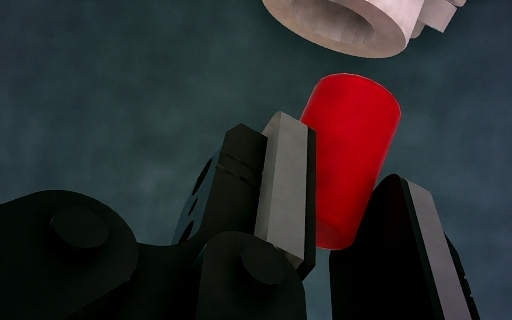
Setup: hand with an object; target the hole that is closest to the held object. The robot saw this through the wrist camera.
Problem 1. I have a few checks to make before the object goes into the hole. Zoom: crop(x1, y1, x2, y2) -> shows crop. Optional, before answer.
crop(212, 0, 512, 300)
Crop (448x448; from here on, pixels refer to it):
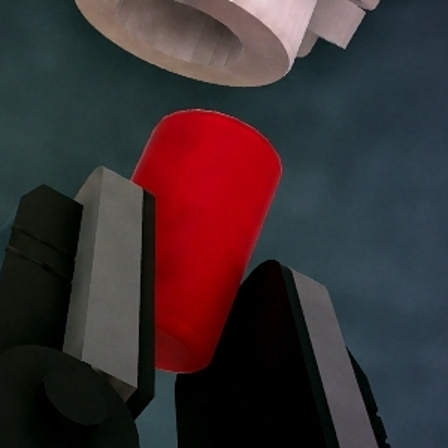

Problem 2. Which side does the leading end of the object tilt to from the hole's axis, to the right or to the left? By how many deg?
2° right

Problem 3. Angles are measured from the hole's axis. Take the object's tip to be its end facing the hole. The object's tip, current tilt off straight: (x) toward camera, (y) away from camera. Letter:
y

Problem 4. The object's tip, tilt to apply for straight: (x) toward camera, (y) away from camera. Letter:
x

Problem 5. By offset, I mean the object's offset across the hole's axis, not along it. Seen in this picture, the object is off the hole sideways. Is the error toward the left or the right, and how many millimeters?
Toward the right, 10.6 mm

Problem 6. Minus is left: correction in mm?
-10.6 mm

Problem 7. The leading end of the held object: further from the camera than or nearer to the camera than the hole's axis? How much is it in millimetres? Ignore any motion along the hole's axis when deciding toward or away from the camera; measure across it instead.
0.9 mm nearer

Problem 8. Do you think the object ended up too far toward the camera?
Yes

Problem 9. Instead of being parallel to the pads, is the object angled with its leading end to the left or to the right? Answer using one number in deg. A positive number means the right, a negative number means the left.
3
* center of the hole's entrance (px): (179, 32)
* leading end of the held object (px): (219, 148)
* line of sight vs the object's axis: 58°
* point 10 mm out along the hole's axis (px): (152, 98)
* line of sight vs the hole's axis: 68°
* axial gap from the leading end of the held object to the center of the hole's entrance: 13.3 mm
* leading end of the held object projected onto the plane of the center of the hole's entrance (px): (254, 58)
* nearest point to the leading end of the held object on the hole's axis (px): (143, 120)
